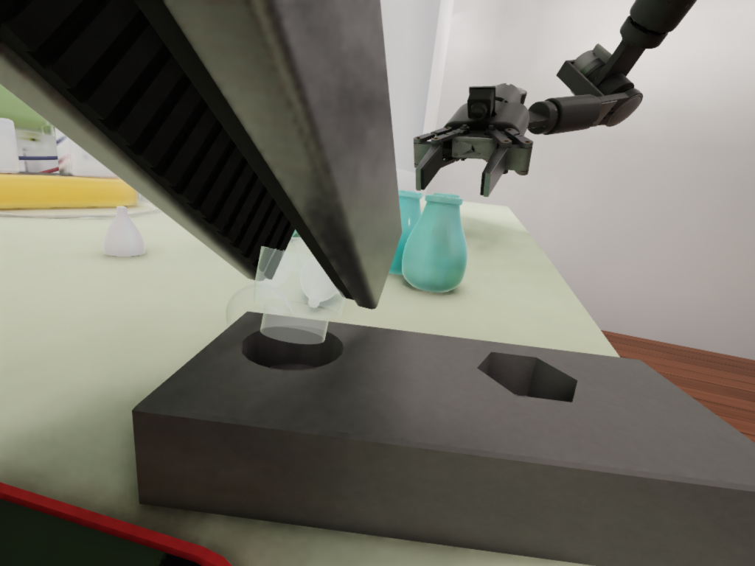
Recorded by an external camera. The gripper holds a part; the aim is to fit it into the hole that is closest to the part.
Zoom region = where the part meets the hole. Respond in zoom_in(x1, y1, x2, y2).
zoom_in(210, 230, 390, 410)
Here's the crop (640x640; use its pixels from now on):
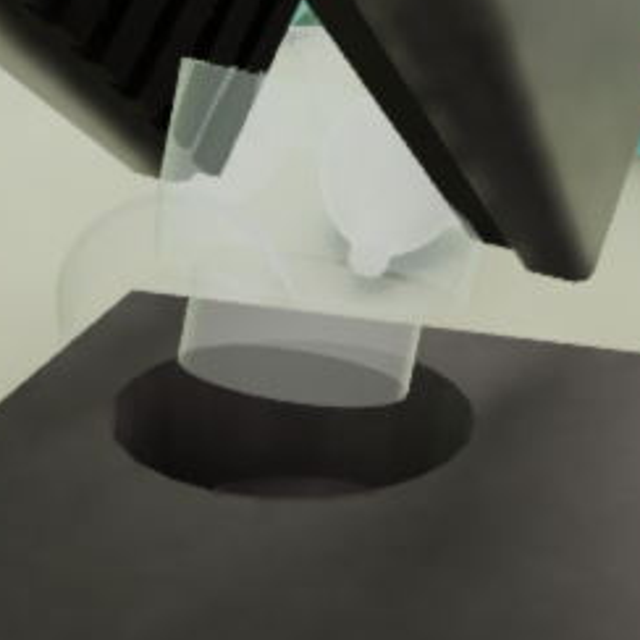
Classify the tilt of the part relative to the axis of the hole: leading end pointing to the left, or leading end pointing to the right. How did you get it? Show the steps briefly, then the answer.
Leading end at (294, 373)
10 mm back along its center line: (324, 217)
If it were straight, that would be at (302, 221)
The difference has a component of 21.8 px to the right
At about 16.68 px/mm, that's 21.8 / 16.68 = 1.3 mm
Its back end leans asin(1.3 / 10) = 7° that way, so its leading end points to the left
=> Left
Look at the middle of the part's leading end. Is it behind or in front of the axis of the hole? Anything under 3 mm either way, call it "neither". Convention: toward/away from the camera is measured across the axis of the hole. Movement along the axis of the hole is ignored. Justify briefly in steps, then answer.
Leading end at (294, 373), hole at (297, 409)
Gap along the axis ≈ 2.5 mm
Pushed straight in, it lands at (292, 409)
Its miss has a component of 0.5 px toward the viewer
Scale that way ≈ 7.01 px/mm
Offset = 0.5 / 7.01 = 0.1 mm
=> neither
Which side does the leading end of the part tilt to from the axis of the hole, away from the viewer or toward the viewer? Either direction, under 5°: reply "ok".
Toward
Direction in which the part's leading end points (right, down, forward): [-0.20, 0.98, 0.05]
